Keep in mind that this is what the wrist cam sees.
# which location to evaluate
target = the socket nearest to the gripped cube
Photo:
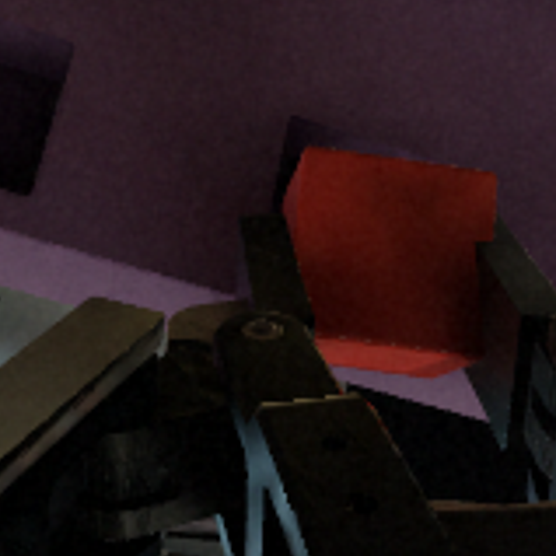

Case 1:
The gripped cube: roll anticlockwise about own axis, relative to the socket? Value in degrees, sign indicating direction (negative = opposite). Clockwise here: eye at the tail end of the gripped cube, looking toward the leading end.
5
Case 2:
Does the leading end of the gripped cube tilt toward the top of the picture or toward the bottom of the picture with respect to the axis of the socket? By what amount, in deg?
5 degrees up
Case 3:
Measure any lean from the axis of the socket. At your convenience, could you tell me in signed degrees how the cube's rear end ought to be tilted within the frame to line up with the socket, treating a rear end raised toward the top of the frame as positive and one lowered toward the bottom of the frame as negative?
+5°
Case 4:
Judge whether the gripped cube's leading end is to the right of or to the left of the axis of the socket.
Left
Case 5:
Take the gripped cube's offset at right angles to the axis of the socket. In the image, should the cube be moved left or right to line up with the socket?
Right
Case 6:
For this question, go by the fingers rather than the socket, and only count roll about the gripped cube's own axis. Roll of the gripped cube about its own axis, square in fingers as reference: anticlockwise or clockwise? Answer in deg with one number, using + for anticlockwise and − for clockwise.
-9
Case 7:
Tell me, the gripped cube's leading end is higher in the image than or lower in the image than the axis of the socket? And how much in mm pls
16.2 mm lower
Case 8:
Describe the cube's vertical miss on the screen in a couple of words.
Too far down
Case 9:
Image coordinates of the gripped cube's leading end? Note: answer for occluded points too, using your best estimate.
[358, 285]
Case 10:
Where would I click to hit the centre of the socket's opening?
[354, 212]
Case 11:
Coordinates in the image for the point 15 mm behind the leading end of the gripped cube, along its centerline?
[375, 268]
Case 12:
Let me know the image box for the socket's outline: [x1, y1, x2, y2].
[259, 113, 441, 313]
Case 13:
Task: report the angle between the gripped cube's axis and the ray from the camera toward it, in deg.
15
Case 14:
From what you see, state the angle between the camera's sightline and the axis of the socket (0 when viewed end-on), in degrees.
30
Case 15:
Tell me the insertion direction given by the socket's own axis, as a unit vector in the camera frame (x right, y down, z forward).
[-0.28, 0.33, 0.90]
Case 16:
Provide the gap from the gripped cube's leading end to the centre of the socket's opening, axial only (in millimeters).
6.6
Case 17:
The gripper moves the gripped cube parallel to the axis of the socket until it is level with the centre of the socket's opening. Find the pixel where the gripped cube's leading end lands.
[343, 295]
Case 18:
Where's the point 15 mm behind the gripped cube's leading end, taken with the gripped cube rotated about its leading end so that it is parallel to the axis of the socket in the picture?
[395, 261]
